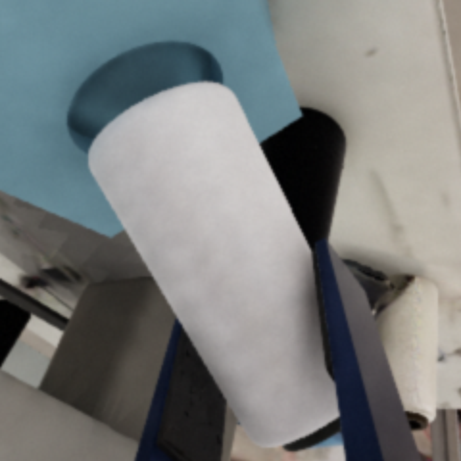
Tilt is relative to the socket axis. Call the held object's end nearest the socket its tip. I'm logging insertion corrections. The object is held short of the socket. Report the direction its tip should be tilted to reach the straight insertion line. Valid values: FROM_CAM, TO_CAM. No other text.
FROM_CAM

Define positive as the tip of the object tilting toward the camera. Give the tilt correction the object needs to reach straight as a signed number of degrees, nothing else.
-13

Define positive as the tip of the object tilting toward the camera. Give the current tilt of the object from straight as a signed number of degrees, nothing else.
13
